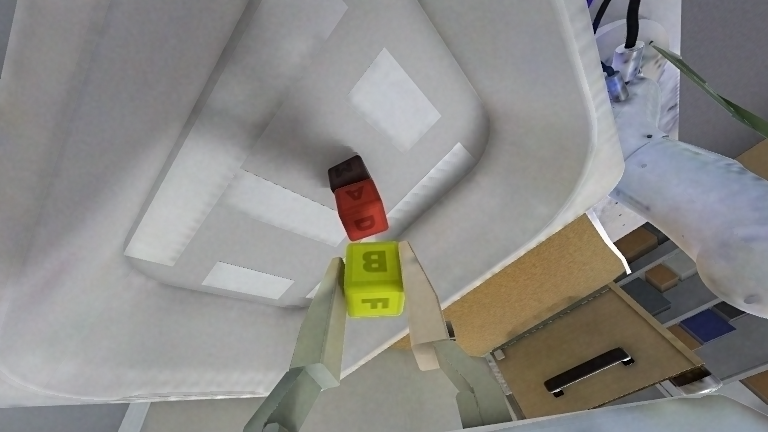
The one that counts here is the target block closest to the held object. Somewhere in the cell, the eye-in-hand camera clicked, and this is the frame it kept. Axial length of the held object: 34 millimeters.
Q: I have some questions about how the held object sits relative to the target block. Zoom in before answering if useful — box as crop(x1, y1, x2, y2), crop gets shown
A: crop(270, 160, 430, 320)
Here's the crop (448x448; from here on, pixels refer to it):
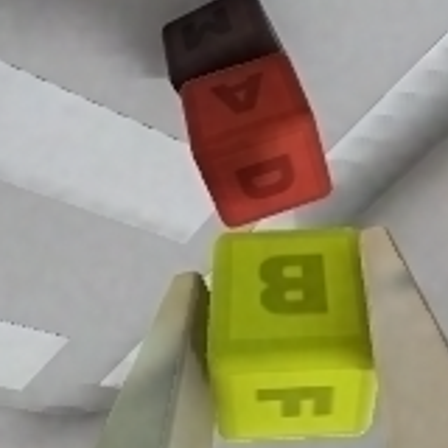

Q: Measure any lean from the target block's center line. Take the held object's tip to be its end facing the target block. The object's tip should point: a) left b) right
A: a

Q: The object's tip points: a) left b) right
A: b

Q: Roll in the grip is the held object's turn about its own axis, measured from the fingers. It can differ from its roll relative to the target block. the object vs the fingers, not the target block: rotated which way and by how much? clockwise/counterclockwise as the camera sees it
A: clockwise, 16.7°

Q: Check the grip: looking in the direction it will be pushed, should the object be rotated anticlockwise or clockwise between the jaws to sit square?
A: It should be rotated anticlockwise between the jaws.

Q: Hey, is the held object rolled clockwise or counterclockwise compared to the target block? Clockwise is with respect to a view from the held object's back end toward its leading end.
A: clockwise

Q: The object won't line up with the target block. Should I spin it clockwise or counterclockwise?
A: Spin it 13.1° counterclockwise.

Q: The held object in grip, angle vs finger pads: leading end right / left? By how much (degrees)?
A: right, 0.5°

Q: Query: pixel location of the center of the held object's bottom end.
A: (289, 271)

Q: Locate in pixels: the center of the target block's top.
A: (268, 178)

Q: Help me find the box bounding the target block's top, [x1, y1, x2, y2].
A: [194, 117, 333, 233]

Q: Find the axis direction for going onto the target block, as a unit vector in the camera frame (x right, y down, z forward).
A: [-0.26, -0.64, 0.73]

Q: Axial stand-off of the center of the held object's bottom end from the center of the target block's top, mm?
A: 33.3 mm

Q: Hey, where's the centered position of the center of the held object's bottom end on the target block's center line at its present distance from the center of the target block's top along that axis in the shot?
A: (296, 269)

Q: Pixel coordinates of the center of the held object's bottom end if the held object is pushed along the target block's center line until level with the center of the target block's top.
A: (262, 180)

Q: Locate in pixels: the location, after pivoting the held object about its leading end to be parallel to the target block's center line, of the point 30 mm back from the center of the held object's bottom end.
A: (321, 380)
